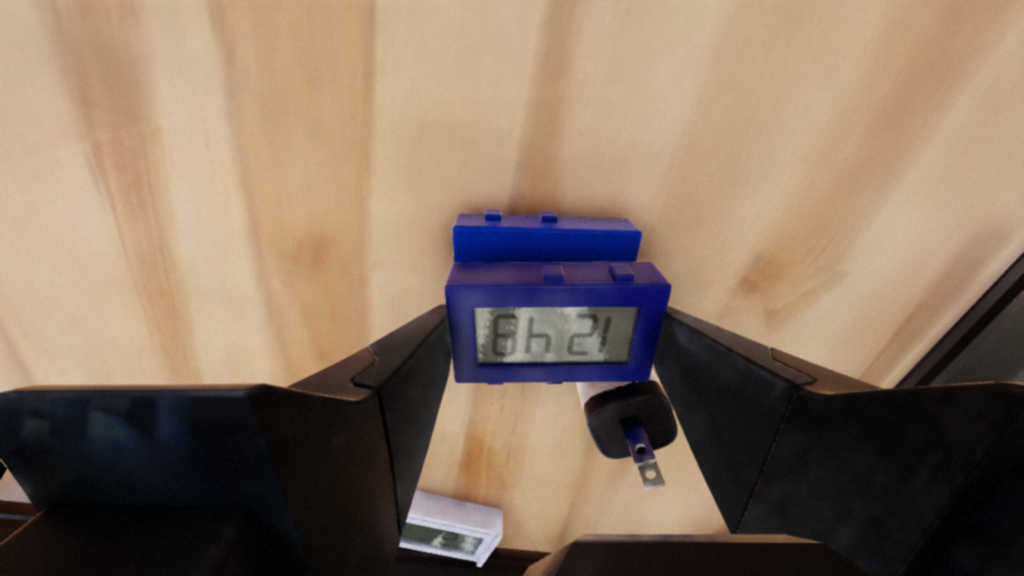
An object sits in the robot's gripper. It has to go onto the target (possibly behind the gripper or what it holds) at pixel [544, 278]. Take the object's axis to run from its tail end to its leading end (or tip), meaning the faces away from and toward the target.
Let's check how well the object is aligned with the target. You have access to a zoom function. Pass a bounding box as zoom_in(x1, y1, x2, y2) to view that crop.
zoom_in(370, 140, 690, 460)
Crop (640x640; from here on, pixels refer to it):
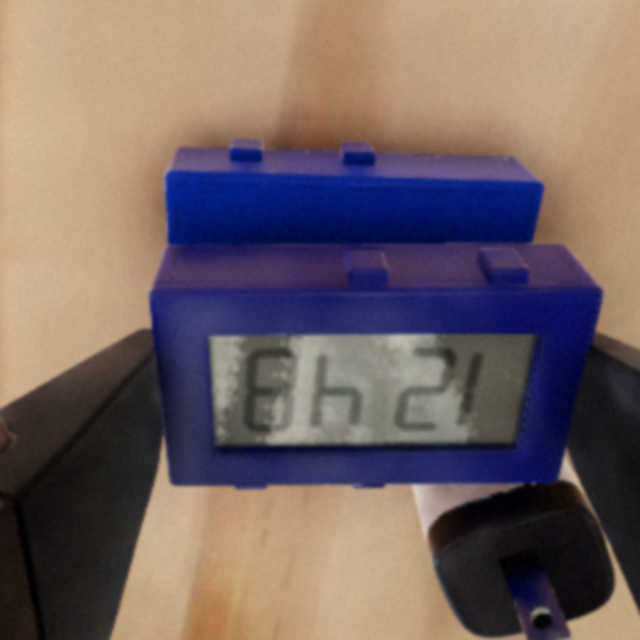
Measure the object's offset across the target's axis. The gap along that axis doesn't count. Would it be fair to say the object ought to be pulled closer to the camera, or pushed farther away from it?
pulled
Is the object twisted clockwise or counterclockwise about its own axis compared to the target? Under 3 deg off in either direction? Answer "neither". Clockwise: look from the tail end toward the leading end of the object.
neither
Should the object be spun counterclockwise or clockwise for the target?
Clockwise
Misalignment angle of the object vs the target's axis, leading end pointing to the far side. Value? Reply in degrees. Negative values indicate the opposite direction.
-1
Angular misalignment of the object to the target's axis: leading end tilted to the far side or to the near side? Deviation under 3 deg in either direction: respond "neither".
neither
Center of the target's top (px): [348, 277]
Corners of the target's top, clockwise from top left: [161, 171], [550, 182], [509, 368], [170, 361]
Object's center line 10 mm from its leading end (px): [366, 376]
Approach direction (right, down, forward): [-0.01, -0.47, 0.88]
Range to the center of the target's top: 11.5 cm
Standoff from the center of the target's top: 8.5 mm
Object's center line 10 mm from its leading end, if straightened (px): [366, 376]
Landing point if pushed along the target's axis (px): [354, 312]
